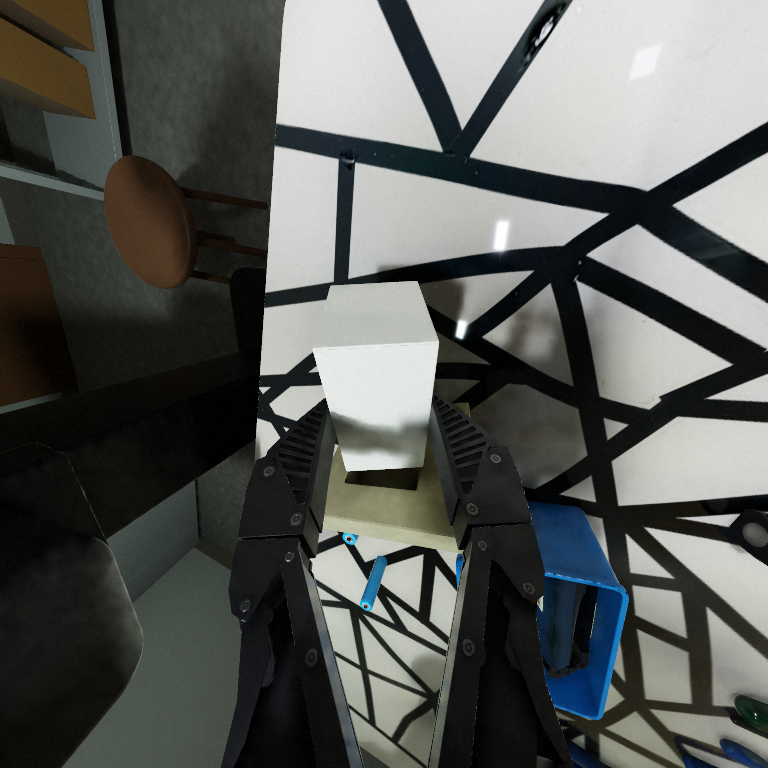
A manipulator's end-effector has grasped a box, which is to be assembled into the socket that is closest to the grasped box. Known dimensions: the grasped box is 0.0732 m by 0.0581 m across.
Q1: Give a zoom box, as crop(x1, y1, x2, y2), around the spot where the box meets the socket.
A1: crop(250, 280, 530, 560)
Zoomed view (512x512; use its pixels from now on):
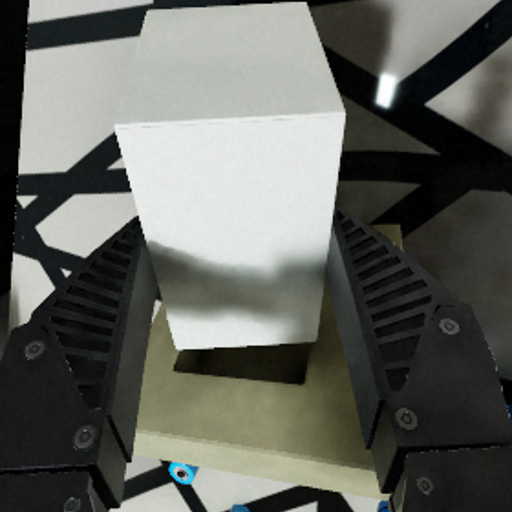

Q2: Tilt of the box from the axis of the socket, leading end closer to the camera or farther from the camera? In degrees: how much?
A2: Farther, 9°

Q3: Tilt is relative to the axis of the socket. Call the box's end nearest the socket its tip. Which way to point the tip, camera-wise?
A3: Toward the camera.

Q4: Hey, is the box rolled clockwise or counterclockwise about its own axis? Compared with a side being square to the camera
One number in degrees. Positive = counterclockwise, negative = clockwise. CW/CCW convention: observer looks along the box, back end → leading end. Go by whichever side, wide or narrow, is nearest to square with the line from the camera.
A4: -1

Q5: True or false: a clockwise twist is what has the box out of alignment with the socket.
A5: False

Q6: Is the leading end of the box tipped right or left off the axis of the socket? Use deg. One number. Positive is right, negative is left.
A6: -10

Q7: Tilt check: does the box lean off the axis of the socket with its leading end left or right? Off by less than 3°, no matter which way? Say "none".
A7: Left

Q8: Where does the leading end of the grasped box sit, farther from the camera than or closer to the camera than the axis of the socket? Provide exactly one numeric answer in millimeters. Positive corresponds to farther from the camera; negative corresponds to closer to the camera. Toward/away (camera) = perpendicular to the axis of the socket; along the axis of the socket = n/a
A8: 2.5

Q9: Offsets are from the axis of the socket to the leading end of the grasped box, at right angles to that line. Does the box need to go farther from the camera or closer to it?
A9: Closer to the camera, by 2.5 mm.

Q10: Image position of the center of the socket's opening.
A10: (254, 305)

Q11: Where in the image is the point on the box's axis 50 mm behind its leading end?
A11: (237, 197)

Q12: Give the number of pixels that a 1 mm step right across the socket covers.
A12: 2.1

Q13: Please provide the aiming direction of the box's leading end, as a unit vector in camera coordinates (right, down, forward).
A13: [0.04, 0.73, 0.68]

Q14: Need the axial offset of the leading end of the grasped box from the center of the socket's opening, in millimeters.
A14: 19.8 mm

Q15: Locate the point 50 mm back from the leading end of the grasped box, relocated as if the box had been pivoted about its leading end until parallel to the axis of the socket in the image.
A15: (211, 193)

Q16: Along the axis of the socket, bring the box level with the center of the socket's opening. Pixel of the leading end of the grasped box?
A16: (253, 301)

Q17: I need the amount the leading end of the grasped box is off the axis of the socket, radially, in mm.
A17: 2.5 mm
